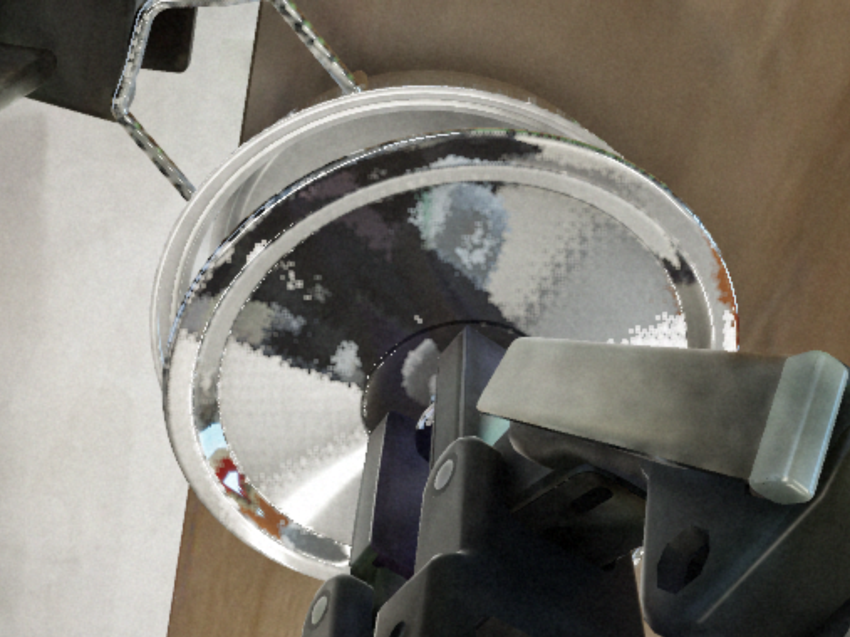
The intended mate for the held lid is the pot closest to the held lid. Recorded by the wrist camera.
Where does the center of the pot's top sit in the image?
(426, 357)
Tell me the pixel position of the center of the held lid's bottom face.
(456, 391)
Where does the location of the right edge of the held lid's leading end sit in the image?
(731, 365)
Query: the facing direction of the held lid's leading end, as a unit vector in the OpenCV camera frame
[-0.15, -0.63, 0.76]
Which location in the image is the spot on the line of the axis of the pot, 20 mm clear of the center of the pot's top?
(425, 422)
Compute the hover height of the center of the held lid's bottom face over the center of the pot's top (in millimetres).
10.8
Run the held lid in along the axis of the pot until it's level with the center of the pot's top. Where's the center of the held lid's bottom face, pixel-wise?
(456, 358)
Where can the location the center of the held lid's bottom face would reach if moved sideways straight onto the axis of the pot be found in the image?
(426, 391)
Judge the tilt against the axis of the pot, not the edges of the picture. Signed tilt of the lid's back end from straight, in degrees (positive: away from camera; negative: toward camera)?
+5°
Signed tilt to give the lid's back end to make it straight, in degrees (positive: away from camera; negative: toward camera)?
-5°
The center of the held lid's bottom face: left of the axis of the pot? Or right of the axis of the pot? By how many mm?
5.3 mm right
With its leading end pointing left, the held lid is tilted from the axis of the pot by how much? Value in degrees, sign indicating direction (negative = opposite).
9
